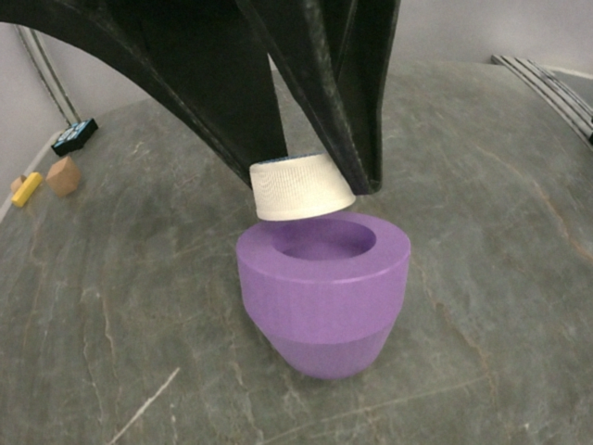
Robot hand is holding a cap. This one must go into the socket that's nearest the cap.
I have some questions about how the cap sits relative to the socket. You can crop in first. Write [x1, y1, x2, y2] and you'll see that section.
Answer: [160, 80, 410, 330]
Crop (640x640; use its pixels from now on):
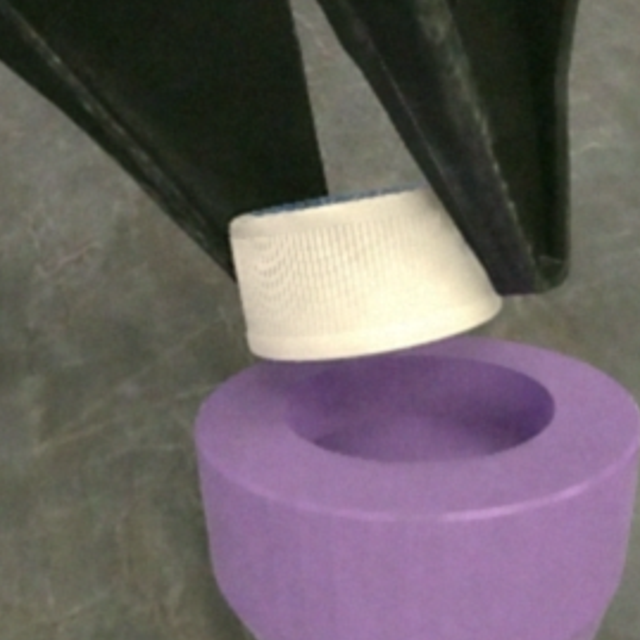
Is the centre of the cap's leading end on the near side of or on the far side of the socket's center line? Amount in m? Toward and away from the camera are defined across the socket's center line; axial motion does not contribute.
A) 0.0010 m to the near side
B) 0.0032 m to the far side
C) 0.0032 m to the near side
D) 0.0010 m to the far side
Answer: B
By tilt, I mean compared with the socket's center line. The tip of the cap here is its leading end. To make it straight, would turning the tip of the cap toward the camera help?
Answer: No
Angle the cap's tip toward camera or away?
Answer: away
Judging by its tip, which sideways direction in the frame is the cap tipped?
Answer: Right
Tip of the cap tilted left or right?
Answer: Right
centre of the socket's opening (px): (418, 400)
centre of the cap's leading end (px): (375, 323)
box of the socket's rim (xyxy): [281, 355, 555, 463]
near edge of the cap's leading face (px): (370, 355)
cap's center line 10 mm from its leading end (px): (360, 242)
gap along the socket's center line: 0.0089 m
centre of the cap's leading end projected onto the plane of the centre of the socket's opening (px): (377, 391)
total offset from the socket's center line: 0.0060 m
